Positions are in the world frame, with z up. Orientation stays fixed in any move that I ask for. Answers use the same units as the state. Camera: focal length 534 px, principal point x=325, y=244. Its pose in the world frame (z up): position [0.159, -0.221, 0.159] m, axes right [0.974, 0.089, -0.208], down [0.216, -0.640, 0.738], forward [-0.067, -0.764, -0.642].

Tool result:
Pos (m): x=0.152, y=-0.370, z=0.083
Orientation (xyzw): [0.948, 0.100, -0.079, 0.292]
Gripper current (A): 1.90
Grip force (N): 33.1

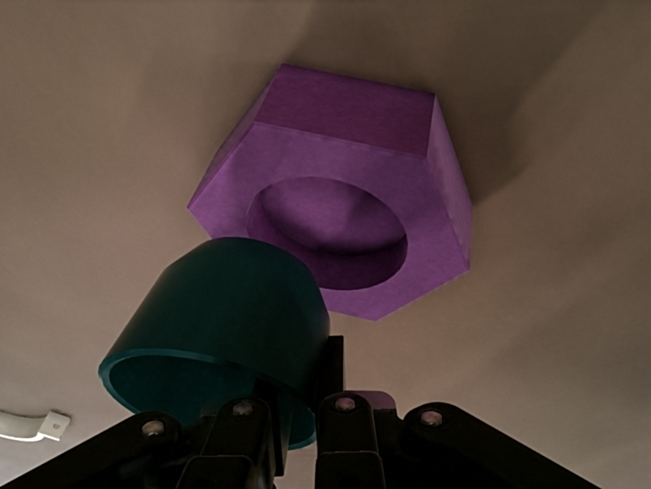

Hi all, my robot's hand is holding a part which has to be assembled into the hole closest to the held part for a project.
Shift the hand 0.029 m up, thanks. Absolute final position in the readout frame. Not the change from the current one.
x=0.152, y=-0.370, z=0.112

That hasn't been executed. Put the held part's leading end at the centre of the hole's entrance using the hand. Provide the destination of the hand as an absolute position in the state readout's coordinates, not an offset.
x=0.171, y=-0.368, z=0.061
